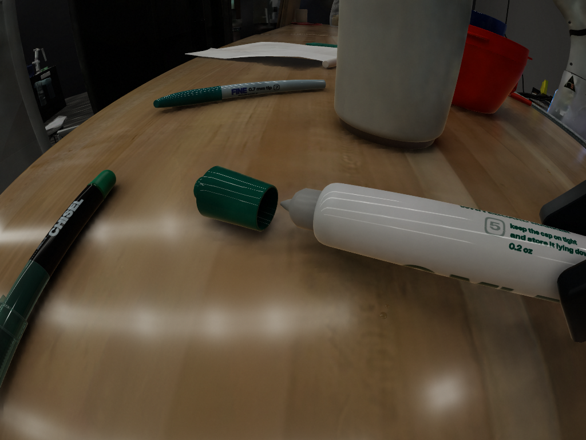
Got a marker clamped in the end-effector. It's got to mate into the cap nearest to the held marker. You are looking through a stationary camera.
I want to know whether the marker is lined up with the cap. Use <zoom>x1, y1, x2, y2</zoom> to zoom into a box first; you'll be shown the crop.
<zoom>220, 140, 420, 340</zoom>
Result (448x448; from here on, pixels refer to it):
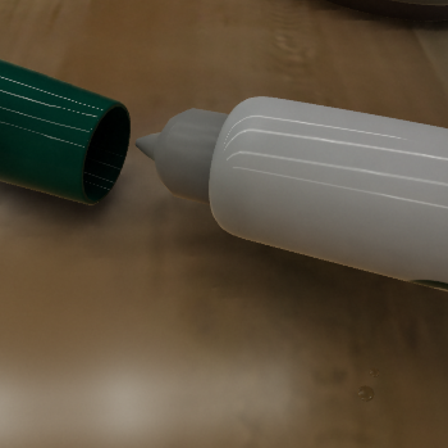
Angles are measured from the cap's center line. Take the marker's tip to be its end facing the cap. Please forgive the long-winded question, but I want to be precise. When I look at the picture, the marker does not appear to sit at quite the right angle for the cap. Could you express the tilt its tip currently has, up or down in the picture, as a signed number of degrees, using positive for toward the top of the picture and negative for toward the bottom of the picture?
-4°
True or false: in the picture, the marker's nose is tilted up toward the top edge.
False
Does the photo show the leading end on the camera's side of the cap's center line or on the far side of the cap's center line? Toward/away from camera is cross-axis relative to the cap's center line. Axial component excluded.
camera's side
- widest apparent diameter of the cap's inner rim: 97 px
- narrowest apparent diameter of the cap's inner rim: 38 px
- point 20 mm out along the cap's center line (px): (243,196)
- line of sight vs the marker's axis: 58°
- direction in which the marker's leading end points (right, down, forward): [-0.85, -0.20, 0.49]
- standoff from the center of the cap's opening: 4.1 mm
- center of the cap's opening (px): (107,154)
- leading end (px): (137,142)
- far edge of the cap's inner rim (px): (124,158)
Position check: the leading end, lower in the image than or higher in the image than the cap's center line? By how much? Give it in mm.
higher, 2.7 mm
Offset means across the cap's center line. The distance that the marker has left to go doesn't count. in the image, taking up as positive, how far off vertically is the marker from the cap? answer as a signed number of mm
+2.7 mm
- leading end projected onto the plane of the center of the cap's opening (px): (111,134)
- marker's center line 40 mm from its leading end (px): (435,206)
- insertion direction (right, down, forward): [-0.91, -0.29, 0.29]
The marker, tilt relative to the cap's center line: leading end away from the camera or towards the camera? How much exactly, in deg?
away, 12°
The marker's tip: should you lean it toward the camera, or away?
toward
